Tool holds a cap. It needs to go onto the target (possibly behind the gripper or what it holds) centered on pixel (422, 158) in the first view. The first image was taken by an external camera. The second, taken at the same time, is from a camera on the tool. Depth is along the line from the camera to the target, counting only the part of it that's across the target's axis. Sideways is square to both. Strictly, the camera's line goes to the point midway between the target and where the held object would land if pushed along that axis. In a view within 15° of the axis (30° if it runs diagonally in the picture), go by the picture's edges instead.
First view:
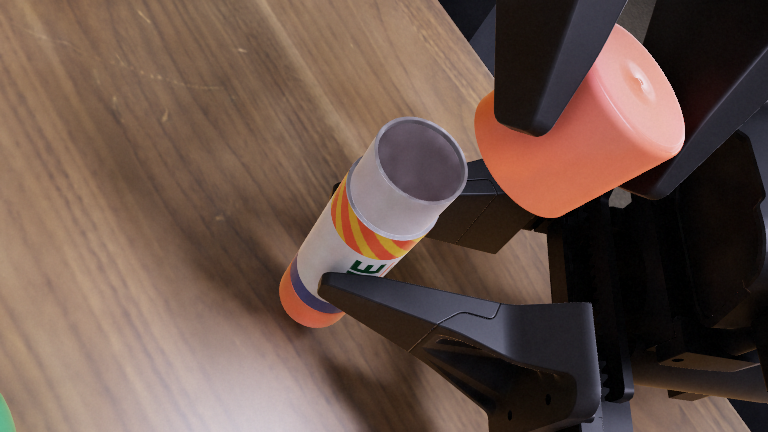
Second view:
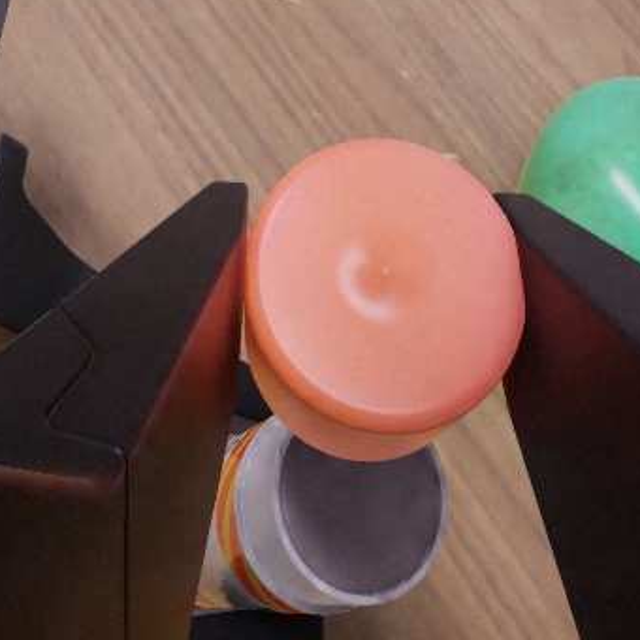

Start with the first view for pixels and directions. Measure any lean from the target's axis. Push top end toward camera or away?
toward

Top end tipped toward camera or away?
away

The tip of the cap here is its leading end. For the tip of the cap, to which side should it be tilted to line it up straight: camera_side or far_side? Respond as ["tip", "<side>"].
["tip", "far_side"]

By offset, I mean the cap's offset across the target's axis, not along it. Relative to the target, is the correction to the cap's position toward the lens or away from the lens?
Away from the lens

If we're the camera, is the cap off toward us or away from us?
toward us

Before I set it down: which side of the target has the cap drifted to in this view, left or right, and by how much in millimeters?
Right, 15.7 millimeters

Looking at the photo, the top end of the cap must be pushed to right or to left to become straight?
left

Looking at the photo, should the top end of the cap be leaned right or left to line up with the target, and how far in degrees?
Left, 11°

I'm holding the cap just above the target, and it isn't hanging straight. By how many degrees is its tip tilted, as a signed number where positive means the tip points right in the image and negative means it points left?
-11°
